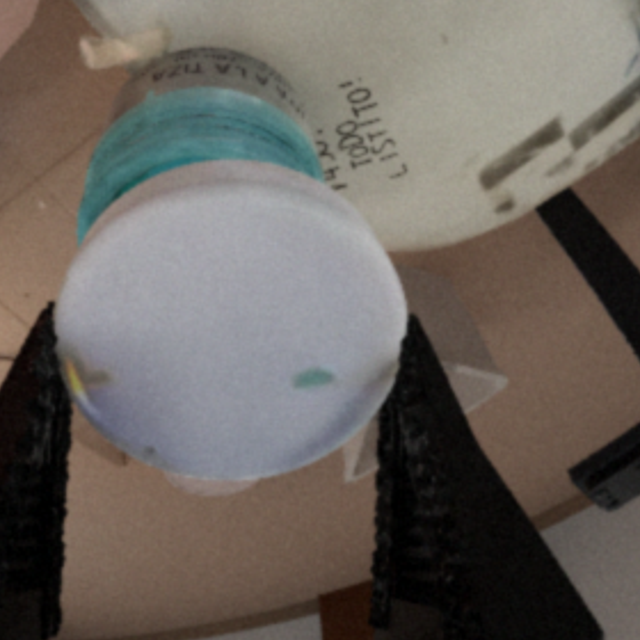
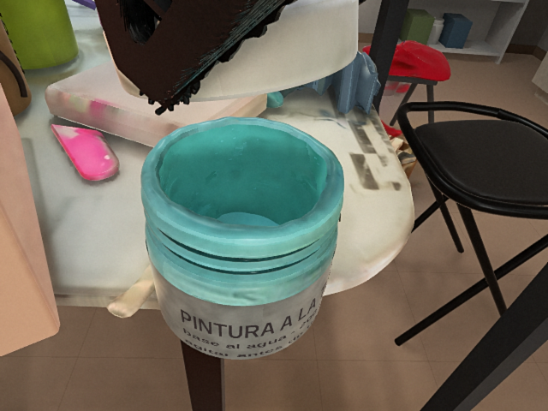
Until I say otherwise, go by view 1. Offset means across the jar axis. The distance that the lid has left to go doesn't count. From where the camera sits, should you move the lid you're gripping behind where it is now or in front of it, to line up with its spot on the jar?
Behind
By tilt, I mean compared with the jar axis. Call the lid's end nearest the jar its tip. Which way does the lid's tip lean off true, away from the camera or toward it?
Away
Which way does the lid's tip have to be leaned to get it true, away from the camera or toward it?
Toward
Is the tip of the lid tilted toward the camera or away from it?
away
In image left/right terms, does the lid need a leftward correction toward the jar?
Yes
